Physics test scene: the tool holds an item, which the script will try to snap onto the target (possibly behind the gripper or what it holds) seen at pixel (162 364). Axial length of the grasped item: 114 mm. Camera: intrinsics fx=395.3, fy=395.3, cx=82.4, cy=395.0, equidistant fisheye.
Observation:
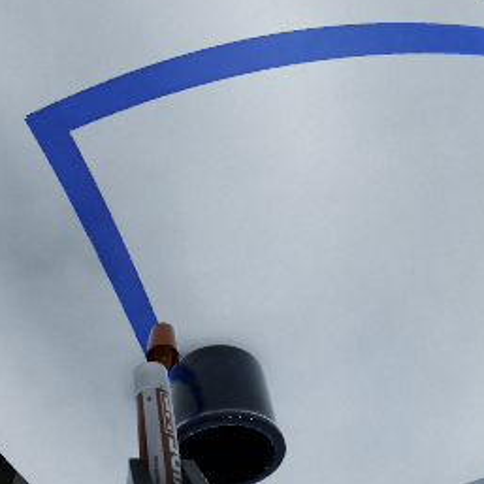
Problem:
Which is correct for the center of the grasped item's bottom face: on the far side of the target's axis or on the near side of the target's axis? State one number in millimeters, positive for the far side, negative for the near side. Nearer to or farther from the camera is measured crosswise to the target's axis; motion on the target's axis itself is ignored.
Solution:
-4.7
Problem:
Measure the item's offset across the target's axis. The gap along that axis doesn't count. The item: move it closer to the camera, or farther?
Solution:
Farther
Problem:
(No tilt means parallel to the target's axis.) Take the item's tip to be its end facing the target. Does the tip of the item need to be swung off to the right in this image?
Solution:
Yes.
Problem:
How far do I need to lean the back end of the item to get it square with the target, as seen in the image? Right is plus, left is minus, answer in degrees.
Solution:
-8°
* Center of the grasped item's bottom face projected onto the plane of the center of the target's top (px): (150, 356)
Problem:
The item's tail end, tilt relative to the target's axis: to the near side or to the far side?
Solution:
Far side
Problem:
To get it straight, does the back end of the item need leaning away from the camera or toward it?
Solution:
Toward the camera
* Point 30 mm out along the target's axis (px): (161, 404)
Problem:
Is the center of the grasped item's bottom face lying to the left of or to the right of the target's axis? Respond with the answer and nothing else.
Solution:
Left
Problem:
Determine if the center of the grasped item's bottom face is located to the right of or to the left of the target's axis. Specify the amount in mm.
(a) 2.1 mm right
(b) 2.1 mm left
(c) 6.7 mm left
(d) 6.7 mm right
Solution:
c
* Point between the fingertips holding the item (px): (158, 481)
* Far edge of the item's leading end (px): (149, 385)
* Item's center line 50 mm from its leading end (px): (159, 459)
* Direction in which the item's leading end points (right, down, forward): [0.02, -0.77, 0.64]
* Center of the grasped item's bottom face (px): (149, 373)
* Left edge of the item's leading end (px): (132, 374)
